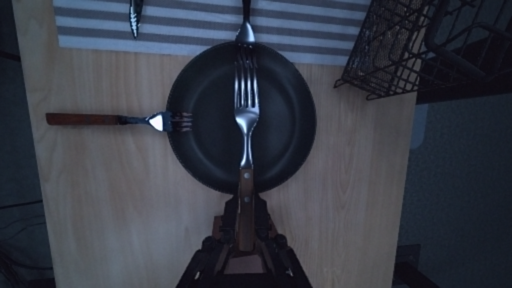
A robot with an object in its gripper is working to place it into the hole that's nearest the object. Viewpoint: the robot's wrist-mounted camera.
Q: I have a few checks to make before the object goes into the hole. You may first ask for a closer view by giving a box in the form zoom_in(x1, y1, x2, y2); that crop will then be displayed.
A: zoom_in(210, 170, 310, 270)
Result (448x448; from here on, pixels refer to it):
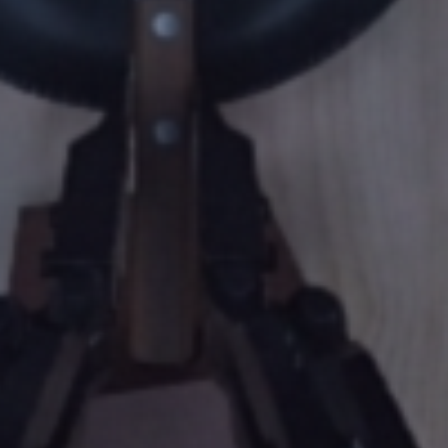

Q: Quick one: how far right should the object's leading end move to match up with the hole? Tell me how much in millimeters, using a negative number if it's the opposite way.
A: +2

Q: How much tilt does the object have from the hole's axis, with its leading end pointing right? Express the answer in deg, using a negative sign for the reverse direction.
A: 0

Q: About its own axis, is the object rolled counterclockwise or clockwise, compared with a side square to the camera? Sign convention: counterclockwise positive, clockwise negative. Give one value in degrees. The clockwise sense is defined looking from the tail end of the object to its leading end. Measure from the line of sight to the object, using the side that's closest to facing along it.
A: -6

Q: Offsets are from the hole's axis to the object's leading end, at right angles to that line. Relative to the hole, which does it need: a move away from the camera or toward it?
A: away

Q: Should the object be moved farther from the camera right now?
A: Yes

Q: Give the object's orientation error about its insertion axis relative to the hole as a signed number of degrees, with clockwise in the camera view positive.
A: 13°

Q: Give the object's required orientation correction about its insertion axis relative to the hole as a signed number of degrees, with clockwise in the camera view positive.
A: -13°

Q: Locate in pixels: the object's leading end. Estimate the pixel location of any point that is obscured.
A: (162, 349)

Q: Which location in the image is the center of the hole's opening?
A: (168, 344)

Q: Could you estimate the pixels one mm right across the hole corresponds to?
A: 3.7

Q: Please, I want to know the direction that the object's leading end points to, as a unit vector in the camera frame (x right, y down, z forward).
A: [-0.01, 0.99, 0.12]

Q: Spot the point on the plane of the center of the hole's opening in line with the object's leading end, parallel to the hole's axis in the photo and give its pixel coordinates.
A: (162, 353)
